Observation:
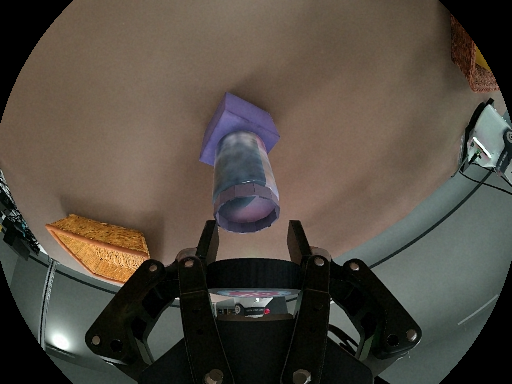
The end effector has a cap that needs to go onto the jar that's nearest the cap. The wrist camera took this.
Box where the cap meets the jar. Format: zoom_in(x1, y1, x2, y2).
zoom_in(170, 150, 330, 310)
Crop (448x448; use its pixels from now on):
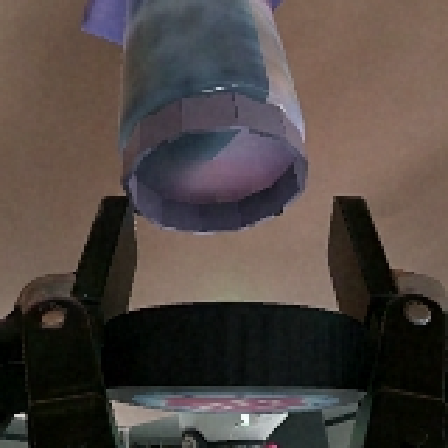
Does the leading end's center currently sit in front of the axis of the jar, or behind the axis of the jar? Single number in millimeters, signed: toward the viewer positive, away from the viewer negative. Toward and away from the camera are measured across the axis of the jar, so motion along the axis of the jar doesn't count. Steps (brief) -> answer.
Leading end at (235, 338), jar at (217, 187)
Gap along the axis ≈ 38.9 mm
Pushed straight on, it lands at (216, 181)
Its miss has a component of 6.1 px toward the viewer
Scale that way ≈ 2.38 px/mm
Offset = 6.1 / 2.38 = 2.6 mm
Answer: 2.6
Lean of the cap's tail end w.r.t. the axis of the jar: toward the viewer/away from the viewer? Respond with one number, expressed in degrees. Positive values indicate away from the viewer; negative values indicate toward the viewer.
4
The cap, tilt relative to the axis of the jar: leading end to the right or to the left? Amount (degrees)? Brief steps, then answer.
Leading end at (235, 338)
10 mm back along its center line: (234, 387)
If it were straight, that would be at (241, 386)
The difference has a component of 6.6 px to the left
At about 5.23 px/mm, that's 6.6 / 5.23 = 1.3 mm
Its tail end leans asin(1.3 / 10) = 7° that way, so its leading end points to the right
Answer: right, 7°
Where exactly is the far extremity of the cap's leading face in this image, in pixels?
(239, 361)
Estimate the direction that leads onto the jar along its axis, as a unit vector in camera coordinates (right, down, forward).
[-0.12, -0.73, 0.67]
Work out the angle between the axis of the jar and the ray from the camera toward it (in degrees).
55°
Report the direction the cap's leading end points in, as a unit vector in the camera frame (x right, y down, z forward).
[0.00, -0.79, 0.61]
